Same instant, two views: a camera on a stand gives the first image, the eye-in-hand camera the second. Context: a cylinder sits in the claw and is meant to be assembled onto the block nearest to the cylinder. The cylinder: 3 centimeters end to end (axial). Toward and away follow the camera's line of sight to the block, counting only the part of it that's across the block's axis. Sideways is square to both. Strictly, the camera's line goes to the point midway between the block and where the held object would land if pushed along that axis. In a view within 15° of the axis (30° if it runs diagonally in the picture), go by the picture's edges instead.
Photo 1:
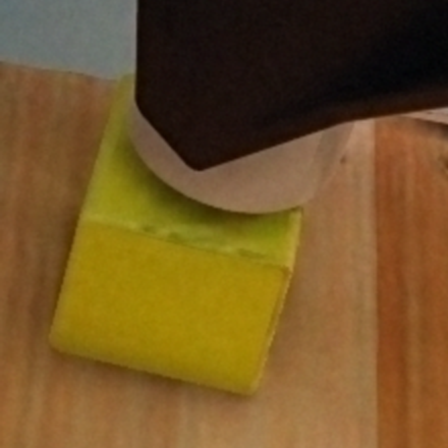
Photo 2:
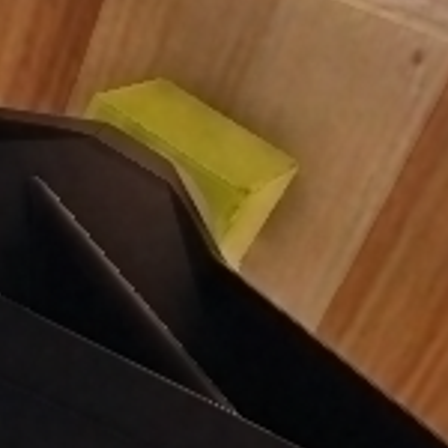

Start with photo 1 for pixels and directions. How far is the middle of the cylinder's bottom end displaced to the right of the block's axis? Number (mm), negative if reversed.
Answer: 2.3
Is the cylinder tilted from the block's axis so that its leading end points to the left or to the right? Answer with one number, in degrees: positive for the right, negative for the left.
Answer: -1
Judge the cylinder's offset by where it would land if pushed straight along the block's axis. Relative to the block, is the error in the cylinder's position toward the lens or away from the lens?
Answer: Away from the lens
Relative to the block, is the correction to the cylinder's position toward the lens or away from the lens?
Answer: Toward the lens
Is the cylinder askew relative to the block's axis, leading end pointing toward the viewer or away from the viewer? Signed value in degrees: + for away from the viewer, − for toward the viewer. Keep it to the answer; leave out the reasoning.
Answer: 0
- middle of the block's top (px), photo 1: (207, 164)
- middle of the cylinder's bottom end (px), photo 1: (233, 136)
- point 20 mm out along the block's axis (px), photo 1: (237, 60)
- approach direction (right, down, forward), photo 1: [-0.35, 0.65, 0.67]
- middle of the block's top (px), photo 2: (125, 221)
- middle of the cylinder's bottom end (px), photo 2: (123, 235)
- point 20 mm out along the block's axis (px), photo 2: (65, 253)
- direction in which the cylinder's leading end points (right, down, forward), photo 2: [0.45, -0.27, 0.85]
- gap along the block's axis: 5.8 mm
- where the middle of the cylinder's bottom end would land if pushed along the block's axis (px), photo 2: (138, 226)
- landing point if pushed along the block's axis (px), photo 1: (224, 166)
